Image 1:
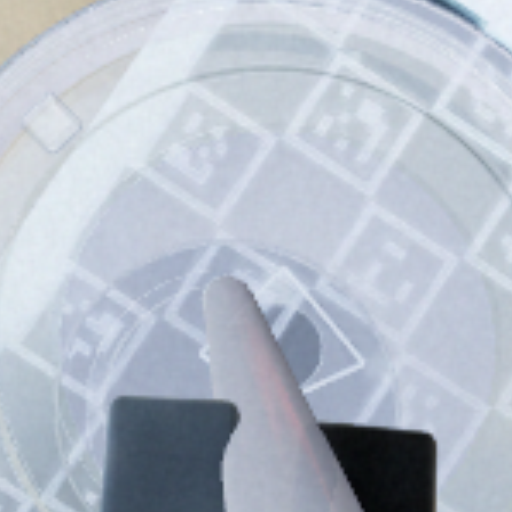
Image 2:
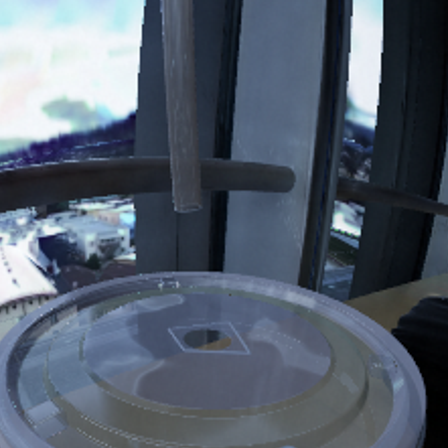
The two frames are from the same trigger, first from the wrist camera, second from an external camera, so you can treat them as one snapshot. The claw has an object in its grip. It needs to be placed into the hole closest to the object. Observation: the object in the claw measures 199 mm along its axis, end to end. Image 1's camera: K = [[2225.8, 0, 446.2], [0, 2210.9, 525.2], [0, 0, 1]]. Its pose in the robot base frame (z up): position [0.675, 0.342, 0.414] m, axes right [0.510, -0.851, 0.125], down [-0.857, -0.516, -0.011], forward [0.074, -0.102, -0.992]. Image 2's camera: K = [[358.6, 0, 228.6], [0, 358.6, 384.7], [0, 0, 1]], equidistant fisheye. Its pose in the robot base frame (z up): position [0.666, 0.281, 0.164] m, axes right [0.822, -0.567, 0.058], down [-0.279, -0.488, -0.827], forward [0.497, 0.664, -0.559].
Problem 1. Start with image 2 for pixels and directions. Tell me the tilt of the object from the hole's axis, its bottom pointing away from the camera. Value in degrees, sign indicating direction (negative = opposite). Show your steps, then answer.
If it were straight, the object would be seen about 84° from end-on
It's seen about 76° from end-on
Its top leans 84 - 76 = 8° closer to the camera, so its bottom points farther from the camera
Final answer: +8
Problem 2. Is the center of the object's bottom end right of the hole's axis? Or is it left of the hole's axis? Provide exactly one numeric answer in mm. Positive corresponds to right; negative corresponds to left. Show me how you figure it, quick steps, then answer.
Bottom at (188, 208), hole at (214, 336)
Gap along the axis ≈ 28.0 mm
Pushed straight in, it lands at (186, 325)
Its miss has a component of 28.0 px left
Scale that way ≈ 4.26 px/mm
Offset = 28.0 / 4.26 = 6.6 mm
Final answer: -6.6
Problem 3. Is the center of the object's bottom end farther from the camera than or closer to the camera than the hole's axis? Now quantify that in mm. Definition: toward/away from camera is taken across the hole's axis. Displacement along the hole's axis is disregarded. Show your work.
Bottom at (188, 208), hole at (214, 336)
Gap along the axis ≈ 28.0 mm
Pushed straight in, it lands at (186, 325)
Its miss has a component of 10.2 px farther from the camera
Scale that way ≈ 1.83 px/mm
Offset = 10.2 / 1.83 = 5.6 mm
Final answer: 5.6 mm farther
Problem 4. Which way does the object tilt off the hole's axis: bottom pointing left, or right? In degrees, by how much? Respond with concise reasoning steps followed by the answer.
Bottom at (188, 208)
30 mm back along its center line: (180, 71)
If it were straight, that would be at (194, 74)
The difference has a component of 13.4 px left
At about 5.09 px/mm, that's 13.4 / 5.09 = 2.6 mm
Its top leans asin(2.6 / 30) = 5° that way, so its bottom points right
Final answer: 5° right
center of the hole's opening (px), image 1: (288, 340)
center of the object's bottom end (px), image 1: (228, 300)
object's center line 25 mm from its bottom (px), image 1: (232, 314)
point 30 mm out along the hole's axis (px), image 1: (302, 315)
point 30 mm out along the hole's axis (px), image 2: (220, 202)
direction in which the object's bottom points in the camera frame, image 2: [0.02, 0.73, 0.68]
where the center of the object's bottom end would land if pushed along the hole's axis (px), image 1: (222, 325)
